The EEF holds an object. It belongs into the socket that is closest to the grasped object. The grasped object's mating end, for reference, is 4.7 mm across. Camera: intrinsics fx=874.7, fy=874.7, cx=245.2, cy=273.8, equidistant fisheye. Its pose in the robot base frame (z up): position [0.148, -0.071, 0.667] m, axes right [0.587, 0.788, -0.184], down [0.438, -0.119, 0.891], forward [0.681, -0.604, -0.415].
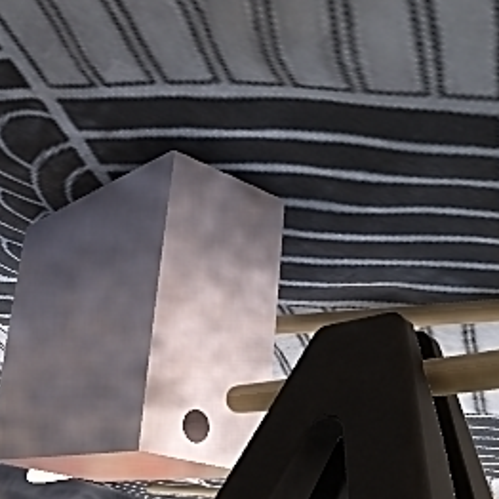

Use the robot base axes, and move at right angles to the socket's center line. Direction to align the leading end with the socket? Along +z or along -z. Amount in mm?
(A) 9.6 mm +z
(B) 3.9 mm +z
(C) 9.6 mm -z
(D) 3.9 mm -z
B
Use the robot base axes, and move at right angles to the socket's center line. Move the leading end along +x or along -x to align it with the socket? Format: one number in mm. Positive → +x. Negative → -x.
-0.4
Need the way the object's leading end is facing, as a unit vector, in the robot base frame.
[0.17, -0.99, -0.02]
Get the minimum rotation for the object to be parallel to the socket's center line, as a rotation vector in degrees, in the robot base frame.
[-1, 0, 2]
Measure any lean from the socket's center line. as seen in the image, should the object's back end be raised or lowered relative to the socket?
it should be raised.
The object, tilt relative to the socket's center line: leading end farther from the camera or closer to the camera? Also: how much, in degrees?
1.0 degrees closer
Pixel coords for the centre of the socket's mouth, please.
(196, 426)
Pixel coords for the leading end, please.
(234, 399)
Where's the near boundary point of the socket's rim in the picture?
(182, 428)
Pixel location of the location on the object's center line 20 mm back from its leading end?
(330, 389)
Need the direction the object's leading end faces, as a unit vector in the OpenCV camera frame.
[-0.68, 0.17, 0.72]
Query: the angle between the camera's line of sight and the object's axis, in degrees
42.0
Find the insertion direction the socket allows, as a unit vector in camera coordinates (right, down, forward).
[-0.66, 0.20, 0.72]
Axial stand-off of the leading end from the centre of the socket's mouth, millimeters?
7.7 mm
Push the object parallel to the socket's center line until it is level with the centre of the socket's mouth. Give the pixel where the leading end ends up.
(203, 404)
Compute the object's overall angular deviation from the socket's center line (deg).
2.0
